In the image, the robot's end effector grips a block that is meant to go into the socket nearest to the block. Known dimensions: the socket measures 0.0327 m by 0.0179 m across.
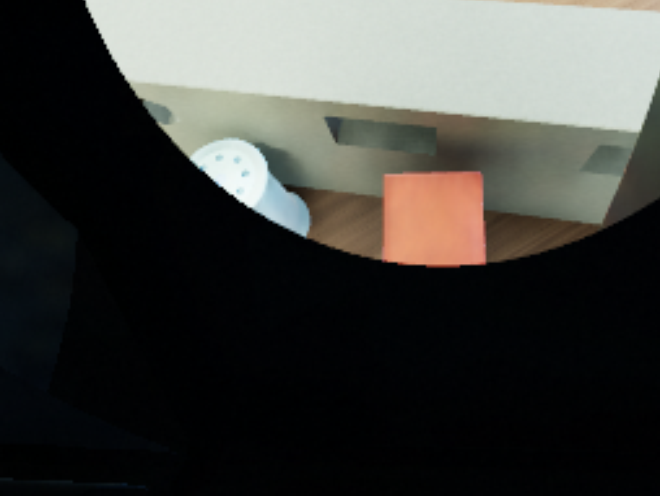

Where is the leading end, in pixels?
(432, 177)

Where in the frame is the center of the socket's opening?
(382, 136)

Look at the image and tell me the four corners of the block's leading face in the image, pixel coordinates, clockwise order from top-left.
(383, 173), (481, 171), (477, 180), (388, 182)

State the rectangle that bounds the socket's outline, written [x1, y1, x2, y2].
[322, 115, 436, 155]

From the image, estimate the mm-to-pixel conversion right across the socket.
3.3

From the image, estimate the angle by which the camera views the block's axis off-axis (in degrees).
79

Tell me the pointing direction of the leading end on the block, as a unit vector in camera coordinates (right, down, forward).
[-0.01, -0.99, 0.17]

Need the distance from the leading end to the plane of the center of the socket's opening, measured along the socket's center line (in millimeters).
8.7

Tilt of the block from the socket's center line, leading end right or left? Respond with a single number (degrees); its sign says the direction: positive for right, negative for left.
-10

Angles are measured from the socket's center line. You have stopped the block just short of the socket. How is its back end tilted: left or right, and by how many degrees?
Right, 10°

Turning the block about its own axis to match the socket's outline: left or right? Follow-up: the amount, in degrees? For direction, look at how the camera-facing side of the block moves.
0 deg

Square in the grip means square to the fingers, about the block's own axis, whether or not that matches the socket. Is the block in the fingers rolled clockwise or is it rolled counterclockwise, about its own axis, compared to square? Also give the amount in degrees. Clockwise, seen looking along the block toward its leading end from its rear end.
2 deg clockwise

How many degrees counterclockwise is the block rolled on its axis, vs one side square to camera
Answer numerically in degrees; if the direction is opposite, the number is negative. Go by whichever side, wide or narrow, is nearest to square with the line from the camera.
0

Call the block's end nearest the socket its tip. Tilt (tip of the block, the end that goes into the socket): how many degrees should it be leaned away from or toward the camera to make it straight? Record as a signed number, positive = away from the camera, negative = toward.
10°

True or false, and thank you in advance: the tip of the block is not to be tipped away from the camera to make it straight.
False

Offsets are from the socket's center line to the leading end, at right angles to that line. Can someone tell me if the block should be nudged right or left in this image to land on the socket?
It should be nudged left.

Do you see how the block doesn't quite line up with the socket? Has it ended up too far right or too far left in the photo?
It's ended up too far right.

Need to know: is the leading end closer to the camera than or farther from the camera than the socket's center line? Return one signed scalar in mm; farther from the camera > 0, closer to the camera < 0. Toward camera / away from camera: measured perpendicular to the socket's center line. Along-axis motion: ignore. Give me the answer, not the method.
4.1
